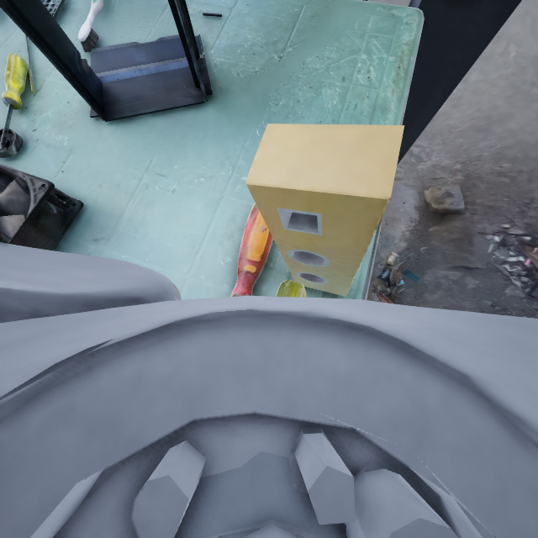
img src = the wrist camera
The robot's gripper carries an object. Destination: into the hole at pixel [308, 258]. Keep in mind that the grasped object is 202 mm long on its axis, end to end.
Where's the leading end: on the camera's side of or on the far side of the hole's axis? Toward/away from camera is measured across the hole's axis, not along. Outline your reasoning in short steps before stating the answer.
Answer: Leading end at (294, 283), hole at (308, 258)
Gap along the axis ≈ 14.4 mm
Pushed straight in, it lands at (299, 264)
Its miss has a component of 7.3 px away from the camera
Scale that way ≈ 0.47 px/mm
Offset = 7.3 / 0.47 = 15.5 mm
Answer: Far side
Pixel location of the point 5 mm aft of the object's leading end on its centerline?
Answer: (292, 290)
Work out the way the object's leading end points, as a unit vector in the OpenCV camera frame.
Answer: [0.31, -0.91, 0.28]
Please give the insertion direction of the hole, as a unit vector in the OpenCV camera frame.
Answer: [0.29, -0.93, 0.24]
